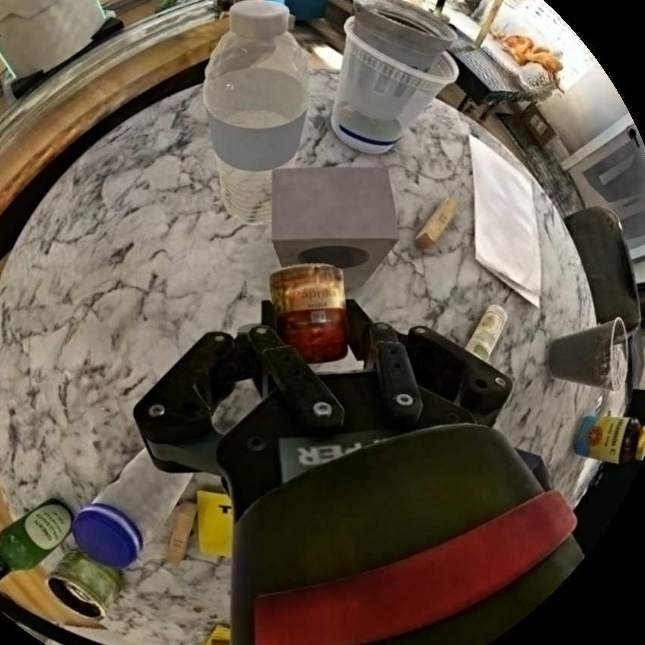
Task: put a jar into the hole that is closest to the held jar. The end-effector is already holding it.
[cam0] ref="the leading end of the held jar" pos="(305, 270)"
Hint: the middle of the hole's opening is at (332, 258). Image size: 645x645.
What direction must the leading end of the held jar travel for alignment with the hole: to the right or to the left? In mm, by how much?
17.4 mm right

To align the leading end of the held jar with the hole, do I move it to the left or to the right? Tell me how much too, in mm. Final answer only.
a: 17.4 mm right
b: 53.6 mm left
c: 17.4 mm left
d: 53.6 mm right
a

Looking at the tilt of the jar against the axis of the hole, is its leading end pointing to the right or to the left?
Left

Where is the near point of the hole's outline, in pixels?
(334, 245)

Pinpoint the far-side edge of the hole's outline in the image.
(331, 269)

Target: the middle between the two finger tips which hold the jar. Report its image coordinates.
(306, 313)

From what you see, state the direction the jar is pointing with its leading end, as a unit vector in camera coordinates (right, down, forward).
[-0.07, -0.99, 0.13]

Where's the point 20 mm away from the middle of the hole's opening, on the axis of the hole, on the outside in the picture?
(334, 290)

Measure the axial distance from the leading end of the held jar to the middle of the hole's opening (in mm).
7.2
